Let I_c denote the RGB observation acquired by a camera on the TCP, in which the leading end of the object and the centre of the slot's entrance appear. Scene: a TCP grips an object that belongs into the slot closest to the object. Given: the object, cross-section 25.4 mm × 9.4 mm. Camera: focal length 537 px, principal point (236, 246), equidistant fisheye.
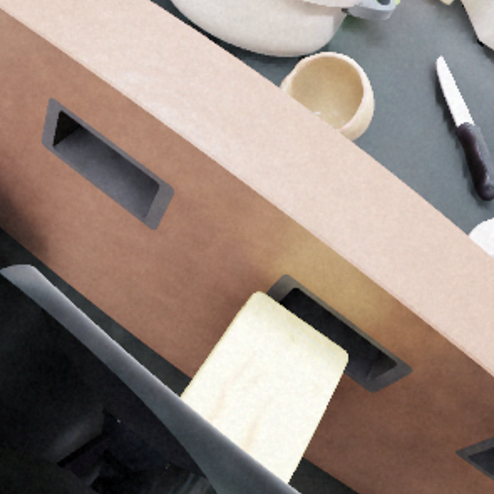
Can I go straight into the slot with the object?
No. Roll the object 3 degrees clockwise, as seen from its back end. Move the object 8.1 mm right. Then push it straight in.
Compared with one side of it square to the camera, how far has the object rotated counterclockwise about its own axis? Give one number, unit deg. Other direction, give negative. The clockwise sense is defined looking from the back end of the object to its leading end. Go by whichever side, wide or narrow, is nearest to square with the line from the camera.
-10
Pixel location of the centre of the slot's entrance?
(332, 338)
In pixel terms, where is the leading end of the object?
(296, 330)
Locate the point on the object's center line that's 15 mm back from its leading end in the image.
(267, 381)
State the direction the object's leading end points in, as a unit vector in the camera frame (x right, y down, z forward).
[0.47, -0.61, 0.64]
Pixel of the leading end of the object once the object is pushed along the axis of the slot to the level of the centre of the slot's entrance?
(301, 321)
